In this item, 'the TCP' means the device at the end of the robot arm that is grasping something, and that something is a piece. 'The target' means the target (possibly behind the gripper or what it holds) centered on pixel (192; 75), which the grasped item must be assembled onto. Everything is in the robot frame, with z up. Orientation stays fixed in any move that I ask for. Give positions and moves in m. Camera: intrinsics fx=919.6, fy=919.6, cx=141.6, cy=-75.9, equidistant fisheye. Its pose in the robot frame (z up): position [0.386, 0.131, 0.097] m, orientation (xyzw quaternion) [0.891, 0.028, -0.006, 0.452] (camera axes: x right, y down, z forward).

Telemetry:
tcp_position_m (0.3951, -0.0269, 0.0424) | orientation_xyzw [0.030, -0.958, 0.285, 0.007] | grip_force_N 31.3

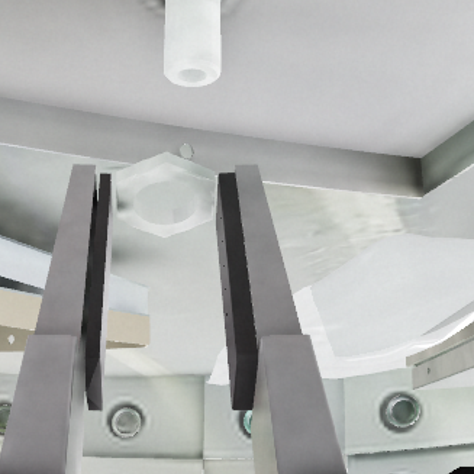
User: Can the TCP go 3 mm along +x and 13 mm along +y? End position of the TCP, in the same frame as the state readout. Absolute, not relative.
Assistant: (0.3981, -0.0139, 0.0424)
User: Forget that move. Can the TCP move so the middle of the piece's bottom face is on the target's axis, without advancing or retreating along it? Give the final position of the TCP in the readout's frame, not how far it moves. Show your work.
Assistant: Now at (0.3951, -0.0269, 0.0424)
Move by (0.0047, -0.0018, 0.0000)
x: 0.3951 + 0.0047 = 0.3998
y: -0.0269 - 0.0018 = -0.0287
z: 0.0424 + 0.0000 = 0.0424
Answer: (0.3998, -0.0287, 0.0424)
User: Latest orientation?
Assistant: [0.030, -0.958, 0.285, 0.007]
